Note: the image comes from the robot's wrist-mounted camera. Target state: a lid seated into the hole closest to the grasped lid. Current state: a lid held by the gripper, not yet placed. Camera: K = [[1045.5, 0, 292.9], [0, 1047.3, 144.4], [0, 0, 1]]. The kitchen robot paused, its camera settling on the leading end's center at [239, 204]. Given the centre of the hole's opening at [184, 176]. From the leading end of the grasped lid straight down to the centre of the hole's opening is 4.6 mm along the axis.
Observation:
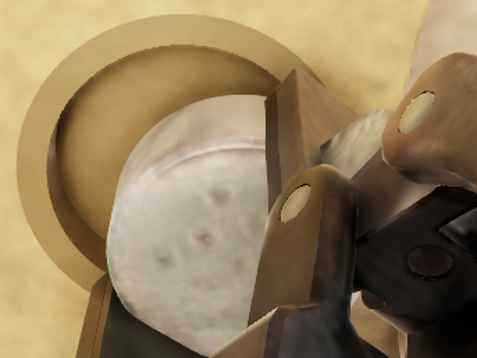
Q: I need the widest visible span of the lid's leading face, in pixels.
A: 245 px
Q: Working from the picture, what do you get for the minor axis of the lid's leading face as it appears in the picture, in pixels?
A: 213 px
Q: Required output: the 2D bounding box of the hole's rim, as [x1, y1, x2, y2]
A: [46, 45, 321, 294]
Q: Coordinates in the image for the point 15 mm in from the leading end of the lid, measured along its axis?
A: [240, 256]
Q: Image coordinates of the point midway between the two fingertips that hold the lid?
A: [238, 206]
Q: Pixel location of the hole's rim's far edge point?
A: [181, 295]
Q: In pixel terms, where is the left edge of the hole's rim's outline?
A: [43, 171]
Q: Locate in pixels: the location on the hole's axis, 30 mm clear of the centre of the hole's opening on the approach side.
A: [175, 271]
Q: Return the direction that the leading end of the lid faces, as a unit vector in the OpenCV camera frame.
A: [-0.05, -0.48, 0.88]
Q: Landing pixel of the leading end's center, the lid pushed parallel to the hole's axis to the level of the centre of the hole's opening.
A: [239, 191]
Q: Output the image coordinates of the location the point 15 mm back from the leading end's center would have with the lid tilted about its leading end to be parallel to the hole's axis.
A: [240, 250]
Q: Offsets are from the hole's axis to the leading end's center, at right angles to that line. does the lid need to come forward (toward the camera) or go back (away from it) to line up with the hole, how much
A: forward, 2 mm
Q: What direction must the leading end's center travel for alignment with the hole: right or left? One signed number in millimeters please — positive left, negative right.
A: 9
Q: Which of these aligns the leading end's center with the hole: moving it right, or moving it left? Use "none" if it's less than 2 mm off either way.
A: Left
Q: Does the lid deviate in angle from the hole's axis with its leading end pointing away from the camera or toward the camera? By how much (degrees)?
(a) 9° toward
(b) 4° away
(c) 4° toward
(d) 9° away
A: c
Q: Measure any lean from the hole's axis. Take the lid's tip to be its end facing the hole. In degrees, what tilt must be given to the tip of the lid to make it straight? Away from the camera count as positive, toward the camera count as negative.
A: +4°
